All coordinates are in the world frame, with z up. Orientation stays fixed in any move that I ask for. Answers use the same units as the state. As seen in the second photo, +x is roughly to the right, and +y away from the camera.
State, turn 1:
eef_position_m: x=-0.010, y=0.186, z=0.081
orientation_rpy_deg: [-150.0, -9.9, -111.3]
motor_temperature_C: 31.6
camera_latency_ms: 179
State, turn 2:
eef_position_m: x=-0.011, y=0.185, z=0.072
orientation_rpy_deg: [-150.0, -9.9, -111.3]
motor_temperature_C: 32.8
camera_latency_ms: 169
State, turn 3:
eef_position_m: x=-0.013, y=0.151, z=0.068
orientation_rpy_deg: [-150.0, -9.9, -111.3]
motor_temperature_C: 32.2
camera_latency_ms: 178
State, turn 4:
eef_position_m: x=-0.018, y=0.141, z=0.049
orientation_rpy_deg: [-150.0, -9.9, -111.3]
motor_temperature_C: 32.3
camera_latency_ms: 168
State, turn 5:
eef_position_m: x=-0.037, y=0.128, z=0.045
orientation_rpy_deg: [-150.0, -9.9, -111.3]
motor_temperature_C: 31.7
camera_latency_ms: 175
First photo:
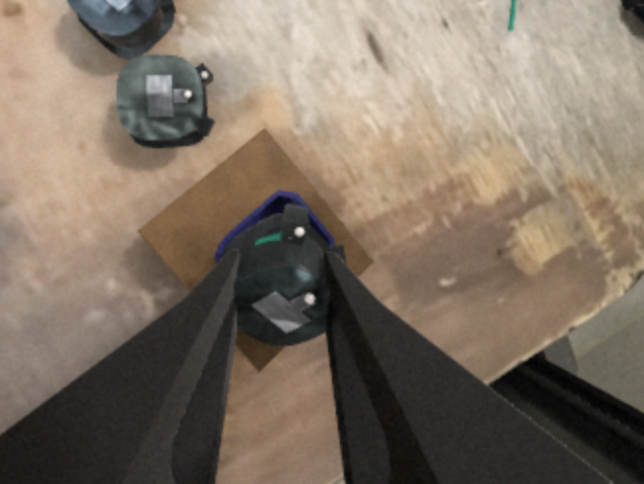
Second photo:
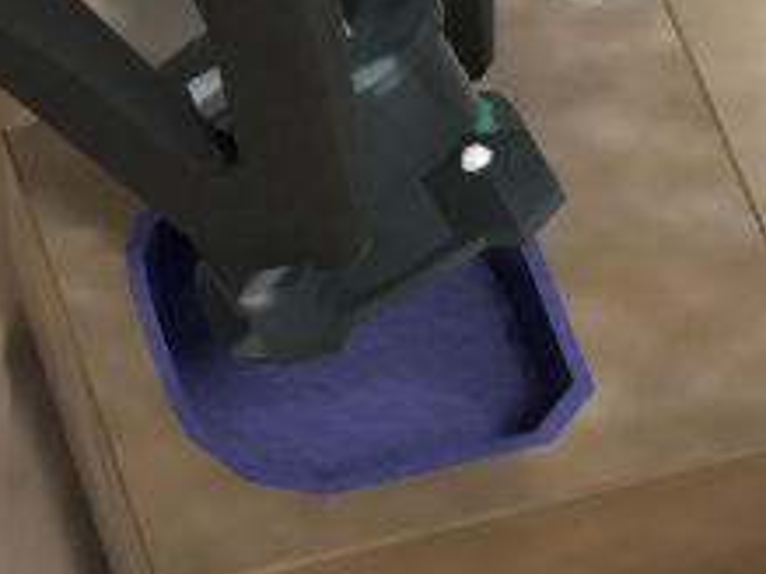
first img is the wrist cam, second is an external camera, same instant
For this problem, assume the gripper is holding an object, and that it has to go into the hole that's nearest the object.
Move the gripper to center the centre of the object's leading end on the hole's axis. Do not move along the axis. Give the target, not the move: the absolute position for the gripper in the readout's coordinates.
x=-0.040, y=0.129, z=0.045

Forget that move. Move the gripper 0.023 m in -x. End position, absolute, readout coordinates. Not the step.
x=-0.060, y=0.128, z=0.045

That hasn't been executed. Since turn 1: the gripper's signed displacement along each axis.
x=-0.027, y=-0.058, z=-0.036
